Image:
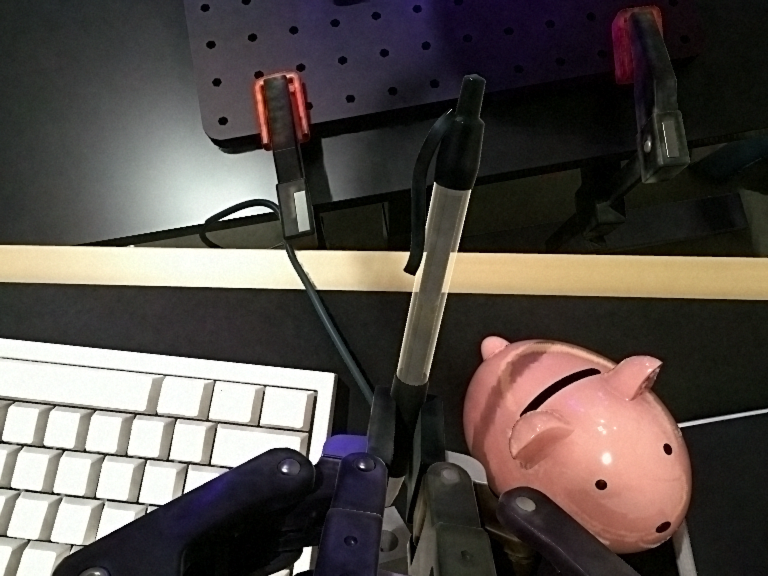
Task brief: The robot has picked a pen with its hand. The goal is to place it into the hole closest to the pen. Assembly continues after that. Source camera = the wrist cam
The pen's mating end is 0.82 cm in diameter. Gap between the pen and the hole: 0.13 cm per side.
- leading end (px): (386, 502)
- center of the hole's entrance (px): (384, 540)
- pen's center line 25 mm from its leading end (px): (397, 448)
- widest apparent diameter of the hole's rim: 29 px
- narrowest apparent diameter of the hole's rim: 22 px
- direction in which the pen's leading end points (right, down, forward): [-0.15, 0.88, 0.46]
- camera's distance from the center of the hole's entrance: 24.2 cm
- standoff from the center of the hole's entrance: 25 mm
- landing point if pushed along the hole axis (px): (379, 557)
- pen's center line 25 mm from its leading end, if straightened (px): (393, 443)
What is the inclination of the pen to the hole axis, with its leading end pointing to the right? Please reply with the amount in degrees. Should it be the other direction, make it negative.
-3.6
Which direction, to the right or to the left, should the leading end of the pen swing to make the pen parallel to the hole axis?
right
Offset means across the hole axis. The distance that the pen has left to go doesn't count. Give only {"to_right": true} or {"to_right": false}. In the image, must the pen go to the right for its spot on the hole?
{"to_right": true}
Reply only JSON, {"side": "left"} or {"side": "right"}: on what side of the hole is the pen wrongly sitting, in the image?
{"side": "left"}
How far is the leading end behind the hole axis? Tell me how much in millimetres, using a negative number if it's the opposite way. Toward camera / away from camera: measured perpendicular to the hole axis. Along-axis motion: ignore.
-8
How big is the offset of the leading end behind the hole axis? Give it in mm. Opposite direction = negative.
-8
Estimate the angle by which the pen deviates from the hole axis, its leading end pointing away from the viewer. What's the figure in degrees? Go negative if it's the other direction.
+5.7
